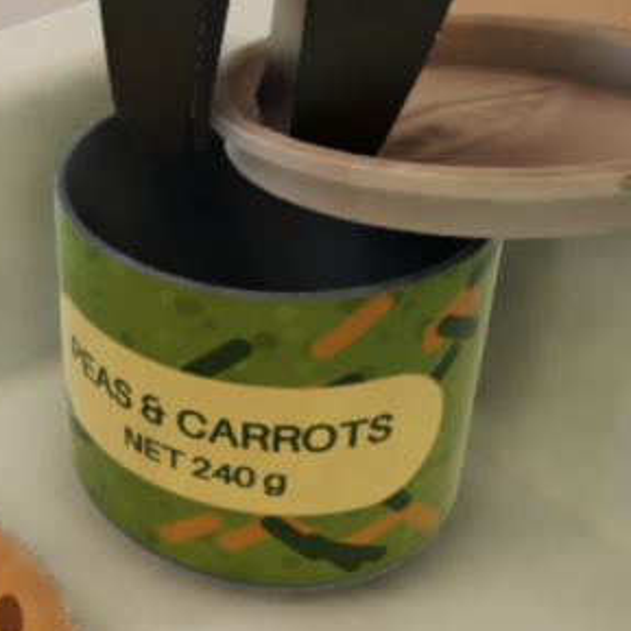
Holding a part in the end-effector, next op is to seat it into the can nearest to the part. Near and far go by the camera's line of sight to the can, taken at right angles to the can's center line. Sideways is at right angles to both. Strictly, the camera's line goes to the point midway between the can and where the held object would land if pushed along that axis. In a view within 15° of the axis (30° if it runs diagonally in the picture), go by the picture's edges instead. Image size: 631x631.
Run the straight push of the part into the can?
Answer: Not yet. Tilt the part's tail end 8° towards the camera, pivoting on its bottom. Move the part 23 mm left and 2 mm away from the camera. Then slide it straight in.
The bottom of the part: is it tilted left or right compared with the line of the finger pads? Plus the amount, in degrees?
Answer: Right, 5°
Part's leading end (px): (448, 145)
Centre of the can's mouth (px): (267, 172)
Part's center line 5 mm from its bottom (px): (451, 111)
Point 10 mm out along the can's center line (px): (271, 114)
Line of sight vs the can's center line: 59°
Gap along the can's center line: 8 mm
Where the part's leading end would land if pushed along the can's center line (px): (440, 194)
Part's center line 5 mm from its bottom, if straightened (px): (452, 113)
